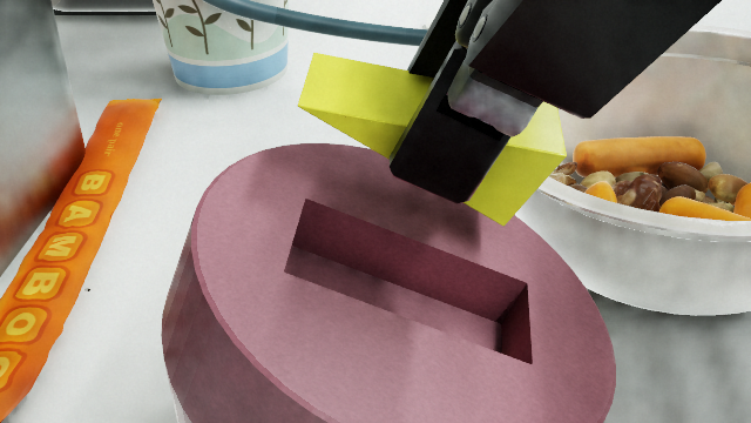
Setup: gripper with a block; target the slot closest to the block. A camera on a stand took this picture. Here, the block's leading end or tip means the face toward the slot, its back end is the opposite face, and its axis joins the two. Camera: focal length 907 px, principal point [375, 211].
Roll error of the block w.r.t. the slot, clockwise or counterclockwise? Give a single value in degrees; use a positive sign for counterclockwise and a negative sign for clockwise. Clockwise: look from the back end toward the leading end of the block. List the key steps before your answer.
Across its leading end, its midline runs from [304, 78] to [501, 195]
Matched to the slot, that would run from [305, 77] to [501, 197]
So it's rolled about 2° counterclockwise
Answer: 2
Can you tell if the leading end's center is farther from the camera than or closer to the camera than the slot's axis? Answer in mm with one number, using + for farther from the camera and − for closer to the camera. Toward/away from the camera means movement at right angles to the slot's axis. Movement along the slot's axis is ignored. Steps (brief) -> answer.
Leading end at [406, 138], slot at [414, 278]
Gap along the axis ≈ 16.9 mm
Pushed straight in, it lands at [382, 188]
Its miss has a component of 65.2 px farther from the camera
Scale that way ≈ 2.17 px/mm
Offset = 65.2 / 2.17 = 30.0 mm
Answer: 30.0
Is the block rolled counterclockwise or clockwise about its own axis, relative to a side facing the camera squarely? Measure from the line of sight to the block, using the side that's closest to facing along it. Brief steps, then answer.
Across its leading end, its midline runs from [304, 78] to [501, 195]
Square to the camera, that would run from [312, 67] to [499, 210]
So it's rolled about 15° counterclockwise
Answer: counterclockwise
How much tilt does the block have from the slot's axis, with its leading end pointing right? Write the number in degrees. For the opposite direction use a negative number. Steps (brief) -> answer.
Leading end at [406, 138]
10 mm back along its center line: [427, 110]
If it were straight, that would be at [421, 107]
The difference has a component of 7.3 px right
At about 3.94 px/mm, that's 7.3 / 3.94 = 1.9 mm
Its back end leans asin(1.9 / 10) = 11° that way, so its leading end points left
Answer: -11
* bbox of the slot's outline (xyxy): [282, 198, 532, 365]
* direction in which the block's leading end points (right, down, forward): [-0.53, 0.68, 0.51]
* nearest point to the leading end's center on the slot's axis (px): [442, 225]
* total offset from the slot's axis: 34.7 mm
